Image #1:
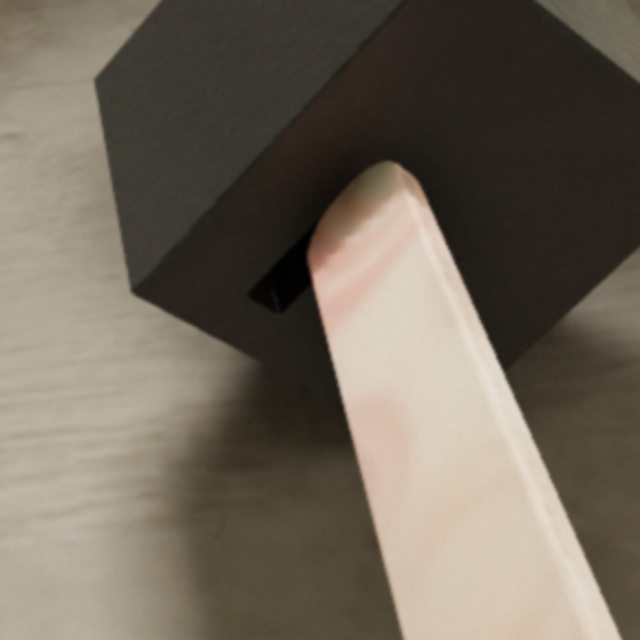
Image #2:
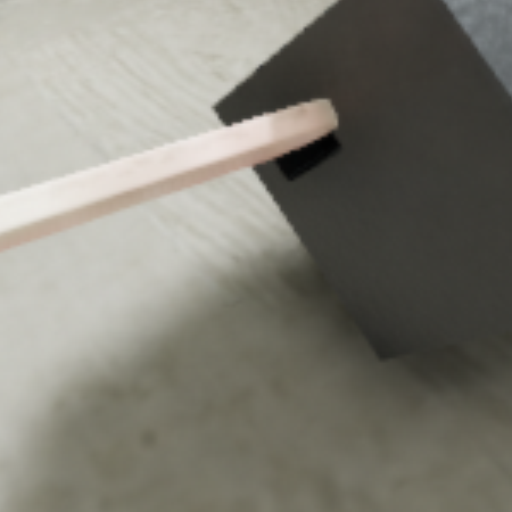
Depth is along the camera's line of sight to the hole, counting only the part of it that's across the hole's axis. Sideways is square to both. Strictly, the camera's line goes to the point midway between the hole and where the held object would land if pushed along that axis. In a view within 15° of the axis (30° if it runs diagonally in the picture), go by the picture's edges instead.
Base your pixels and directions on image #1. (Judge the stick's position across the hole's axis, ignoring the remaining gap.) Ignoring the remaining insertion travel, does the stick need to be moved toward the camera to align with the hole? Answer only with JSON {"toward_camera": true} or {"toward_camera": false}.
{"toward_camera": false}
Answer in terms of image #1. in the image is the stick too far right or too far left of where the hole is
too far right
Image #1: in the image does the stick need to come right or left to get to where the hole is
left
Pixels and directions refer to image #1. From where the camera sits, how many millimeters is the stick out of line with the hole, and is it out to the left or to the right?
7 mm, to the right
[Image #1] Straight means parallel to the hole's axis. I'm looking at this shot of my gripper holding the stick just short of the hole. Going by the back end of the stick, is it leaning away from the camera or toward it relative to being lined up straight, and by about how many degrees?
Toward the camera, 14°
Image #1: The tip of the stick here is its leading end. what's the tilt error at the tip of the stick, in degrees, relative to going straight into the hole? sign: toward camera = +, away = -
-14°
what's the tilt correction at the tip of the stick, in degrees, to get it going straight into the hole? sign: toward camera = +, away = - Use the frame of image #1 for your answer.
+14°
